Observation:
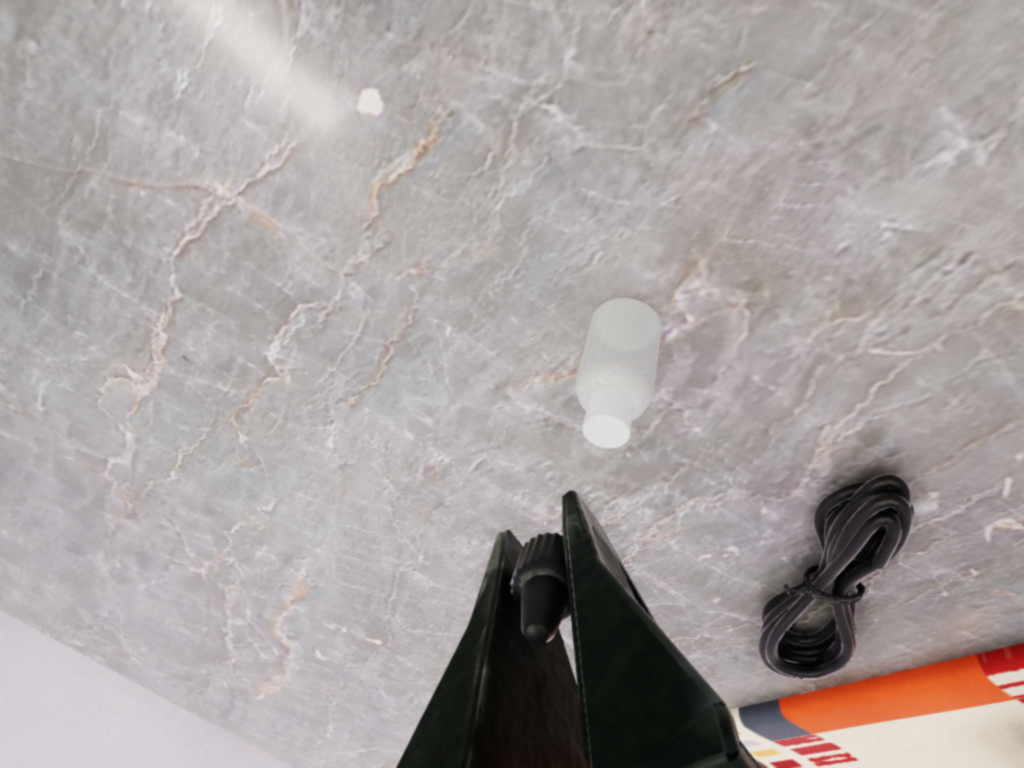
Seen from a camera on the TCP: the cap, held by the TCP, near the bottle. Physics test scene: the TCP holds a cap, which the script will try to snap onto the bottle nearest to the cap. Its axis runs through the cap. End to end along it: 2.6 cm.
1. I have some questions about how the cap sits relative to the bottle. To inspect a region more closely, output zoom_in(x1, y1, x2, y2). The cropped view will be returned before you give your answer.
zoom_in(410, 290, 830, 710)
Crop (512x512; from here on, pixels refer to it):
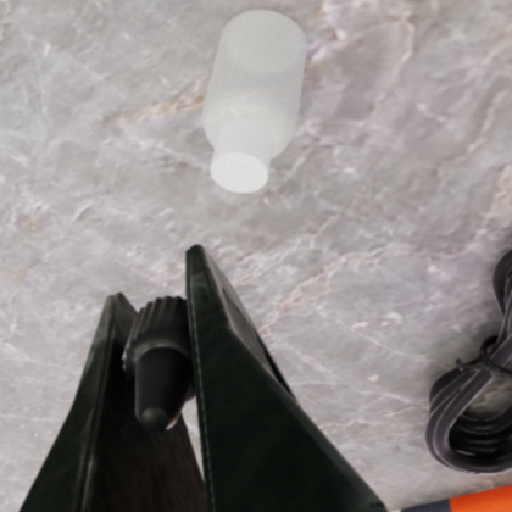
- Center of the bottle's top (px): [239, 173]
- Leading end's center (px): [174, 332]
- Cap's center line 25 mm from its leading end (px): [155, 418]
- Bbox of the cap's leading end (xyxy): [132, 295, 216, 369]
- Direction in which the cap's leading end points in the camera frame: [0.17, -0.30, 0.94]
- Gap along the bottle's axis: 0.0350 m
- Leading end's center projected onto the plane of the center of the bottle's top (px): [205, 191]
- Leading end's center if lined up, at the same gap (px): [211, 316]
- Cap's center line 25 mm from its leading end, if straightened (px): [145, 462]
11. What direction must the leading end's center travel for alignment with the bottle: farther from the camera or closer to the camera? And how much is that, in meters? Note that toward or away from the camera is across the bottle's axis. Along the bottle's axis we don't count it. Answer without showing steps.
Closer, 0.0076 m
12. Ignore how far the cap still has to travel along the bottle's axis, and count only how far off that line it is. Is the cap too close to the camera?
No.
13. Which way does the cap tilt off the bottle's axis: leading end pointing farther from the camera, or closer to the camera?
Farther
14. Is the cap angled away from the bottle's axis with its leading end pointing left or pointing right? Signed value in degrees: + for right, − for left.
-1
